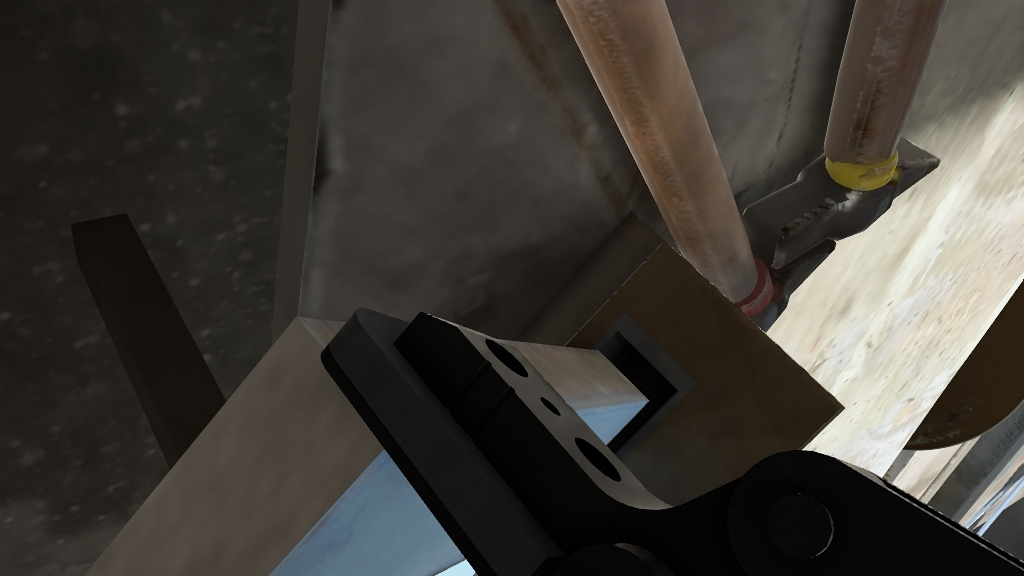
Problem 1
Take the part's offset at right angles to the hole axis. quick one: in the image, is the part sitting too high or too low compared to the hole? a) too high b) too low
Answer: b
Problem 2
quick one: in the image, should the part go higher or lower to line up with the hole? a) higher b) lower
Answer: a
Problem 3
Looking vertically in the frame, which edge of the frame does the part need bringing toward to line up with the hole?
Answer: The top edge
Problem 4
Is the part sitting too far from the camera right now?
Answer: Yes
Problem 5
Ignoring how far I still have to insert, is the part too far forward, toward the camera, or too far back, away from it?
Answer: It's too far back.
